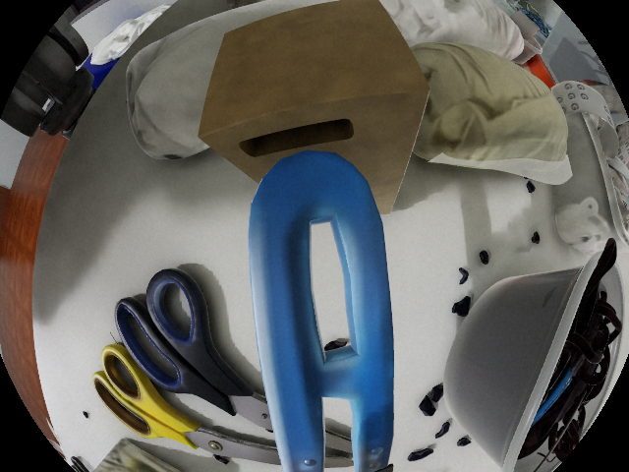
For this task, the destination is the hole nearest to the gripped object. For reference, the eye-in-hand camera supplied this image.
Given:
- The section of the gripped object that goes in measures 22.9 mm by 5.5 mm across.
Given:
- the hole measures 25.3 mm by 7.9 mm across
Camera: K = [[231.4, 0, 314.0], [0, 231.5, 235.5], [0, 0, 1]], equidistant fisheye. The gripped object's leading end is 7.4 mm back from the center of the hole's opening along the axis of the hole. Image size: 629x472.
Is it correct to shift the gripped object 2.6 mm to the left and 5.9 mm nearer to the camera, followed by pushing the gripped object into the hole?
Not yet. That move goes the wrong way. Tilt the gripped object's back end 3 degrees nearer to the camera, pivoting on its leading end. Roll it 17 degrees anticlockwise, as seen from its back end. Move the gripped object 2.6 mm to the left and 5.9 mm further from the camera. Then slide it straight in.
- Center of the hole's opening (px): (295, 138)
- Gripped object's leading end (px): (309, 153)
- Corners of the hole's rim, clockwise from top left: (235, 143), (351, 117), (354, 138), (251, 158)
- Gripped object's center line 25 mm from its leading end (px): (322, 295)
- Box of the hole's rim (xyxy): [235, 117, 354, 158]
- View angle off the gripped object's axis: 64 degrees
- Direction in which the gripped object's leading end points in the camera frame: [-0.09, -0.99, 0.10]
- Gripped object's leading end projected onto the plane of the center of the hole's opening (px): (306, 121)
